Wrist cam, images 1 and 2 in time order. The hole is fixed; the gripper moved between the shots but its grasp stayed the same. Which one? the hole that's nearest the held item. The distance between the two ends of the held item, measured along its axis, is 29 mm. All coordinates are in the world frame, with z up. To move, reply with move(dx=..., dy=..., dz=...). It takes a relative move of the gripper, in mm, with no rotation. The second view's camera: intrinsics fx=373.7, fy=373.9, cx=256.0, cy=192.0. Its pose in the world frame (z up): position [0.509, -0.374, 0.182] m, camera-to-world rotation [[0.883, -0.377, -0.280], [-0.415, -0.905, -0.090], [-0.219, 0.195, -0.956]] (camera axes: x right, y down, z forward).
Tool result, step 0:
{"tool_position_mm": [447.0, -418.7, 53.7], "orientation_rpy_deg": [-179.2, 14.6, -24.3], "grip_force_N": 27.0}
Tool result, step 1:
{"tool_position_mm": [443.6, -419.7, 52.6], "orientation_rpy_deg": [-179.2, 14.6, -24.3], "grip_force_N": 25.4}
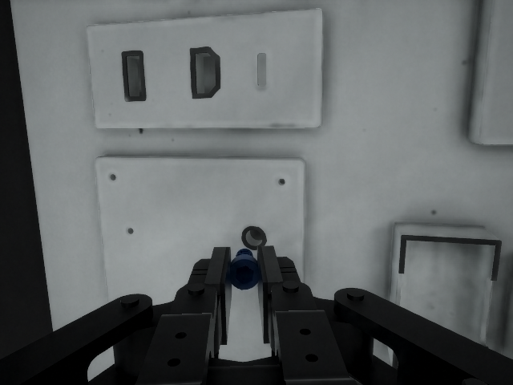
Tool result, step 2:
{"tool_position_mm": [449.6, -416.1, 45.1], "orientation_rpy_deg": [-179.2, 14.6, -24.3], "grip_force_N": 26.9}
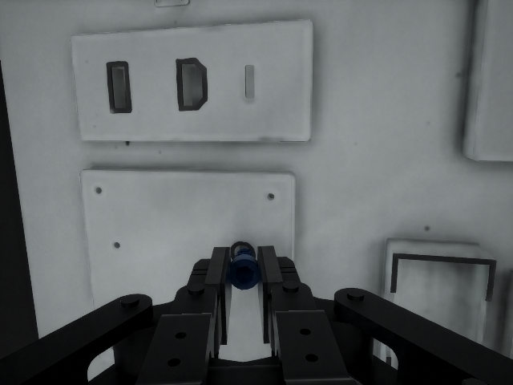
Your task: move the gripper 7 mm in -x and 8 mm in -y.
move(dx=-7.0, dy=-8.0, dz=0.0)
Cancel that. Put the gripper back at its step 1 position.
move(dx=-6.0, dy=-3.6, dz=7.5)
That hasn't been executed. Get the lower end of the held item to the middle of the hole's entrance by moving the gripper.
move(dx=-1.9, dy=0.6, dz=-3.9)
